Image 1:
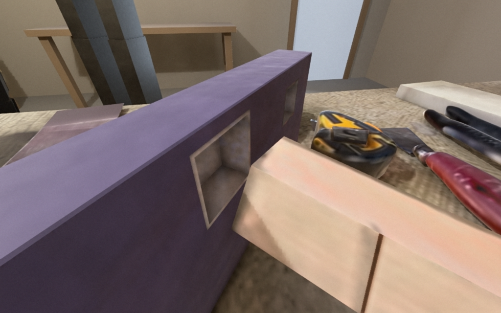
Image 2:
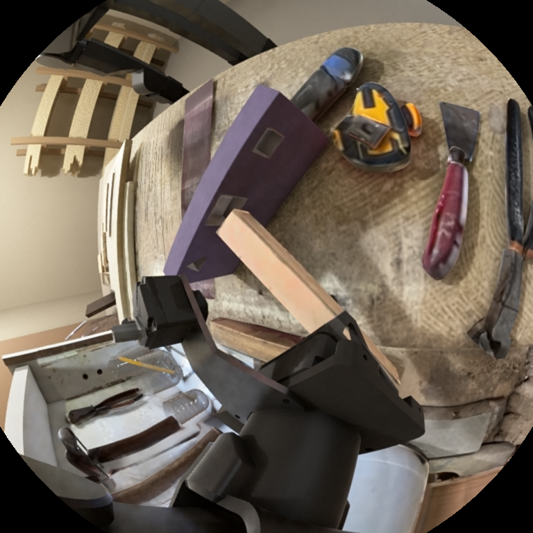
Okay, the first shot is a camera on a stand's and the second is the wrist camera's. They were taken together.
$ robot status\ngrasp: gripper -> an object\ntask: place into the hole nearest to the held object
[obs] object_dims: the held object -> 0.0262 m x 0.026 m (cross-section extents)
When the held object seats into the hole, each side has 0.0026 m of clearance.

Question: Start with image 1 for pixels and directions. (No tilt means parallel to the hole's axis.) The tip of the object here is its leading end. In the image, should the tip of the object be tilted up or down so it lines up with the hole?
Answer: down
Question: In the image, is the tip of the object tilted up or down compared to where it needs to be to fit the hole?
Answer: up
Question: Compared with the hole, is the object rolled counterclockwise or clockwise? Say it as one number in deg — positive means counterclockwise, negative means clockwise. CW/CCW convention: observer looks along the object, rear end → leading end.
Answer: -11
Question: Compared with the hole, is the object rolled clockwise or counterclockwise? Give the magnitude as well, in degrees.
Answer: clockwise, 11°
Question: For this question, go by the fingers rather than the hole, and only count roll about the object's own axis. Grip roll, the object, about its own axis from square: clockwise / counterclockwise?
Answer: clockwise
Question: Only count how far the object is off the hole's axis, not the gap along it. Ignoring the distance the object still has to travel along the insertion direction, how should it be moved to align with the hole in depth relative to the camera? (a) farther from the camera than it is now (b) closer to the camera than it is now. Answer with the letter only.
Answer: a
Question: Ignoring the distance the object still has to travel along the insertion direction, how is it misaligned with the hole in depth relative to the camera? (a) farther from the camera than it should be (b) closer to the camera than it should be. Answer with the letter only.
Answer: b
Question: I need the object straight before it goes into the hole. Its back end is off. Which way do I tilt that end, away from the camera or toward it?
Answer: Toward the camera.
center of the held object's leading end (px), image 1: [259, 180]
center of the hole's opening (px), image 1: [229, 168]
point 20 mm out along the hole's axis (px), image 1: [278, 185]
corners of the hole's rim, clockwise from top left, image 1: [194, 157], [248, 113], [249, 174], [209, 224]
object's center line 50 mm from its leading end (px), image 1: [417, 266]
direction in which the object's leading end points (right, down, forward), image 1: [-0.85, -0.44, 0.28]
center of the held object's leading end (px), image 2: [232, 221]
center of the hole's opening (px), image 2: [226, 211]
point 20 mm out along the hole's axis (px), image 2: [238, 225]
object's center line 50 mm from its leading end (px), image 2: [271, 261]
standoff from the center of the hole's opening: 13.2 mm
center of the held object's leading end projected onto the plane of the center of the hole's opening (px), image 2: [224, 212]
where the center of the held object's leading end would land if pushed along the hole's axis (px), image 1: [226, 168]
